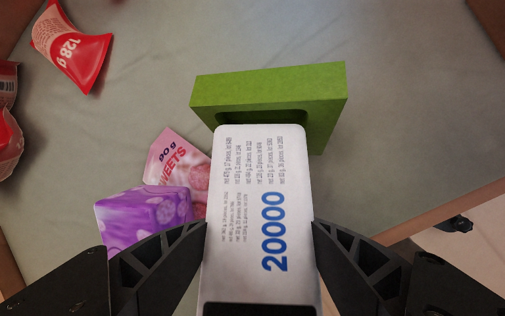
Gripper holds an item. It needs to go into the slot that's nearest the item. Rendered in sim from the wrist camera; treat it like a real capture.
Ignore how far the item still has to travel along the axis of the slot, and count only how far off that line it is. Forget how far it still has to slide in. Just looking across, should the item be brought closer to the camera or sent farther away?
closer
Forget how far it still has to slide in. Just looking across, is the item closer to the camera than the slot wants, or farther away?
farther away
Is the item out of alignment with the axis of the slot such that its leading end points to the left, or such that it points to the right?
left
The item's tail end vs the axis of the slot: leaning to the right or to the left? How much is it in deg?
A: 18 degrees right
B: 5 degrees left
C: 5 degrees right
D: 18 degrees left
C
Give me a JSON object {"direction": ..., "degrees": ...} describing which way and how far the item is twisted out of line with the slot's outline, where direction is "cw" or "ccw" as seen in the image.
{"direction": "cw", "degrees": 10}
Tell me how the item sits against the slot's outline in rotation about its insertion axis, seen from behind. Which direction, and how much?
Clockwise, 10 degrees
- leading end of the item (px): (259, 129)
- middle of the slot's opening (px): (260, 121)
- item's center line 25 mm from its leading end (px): (259, 159)
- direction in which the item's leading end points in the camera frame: [0.01, -0.95, 0.33]
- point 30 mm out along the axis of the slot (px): (256, 158)
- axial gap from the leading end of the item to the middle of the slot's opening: 4.2 mm
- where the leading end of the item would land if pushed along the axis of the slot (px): (259, 124)
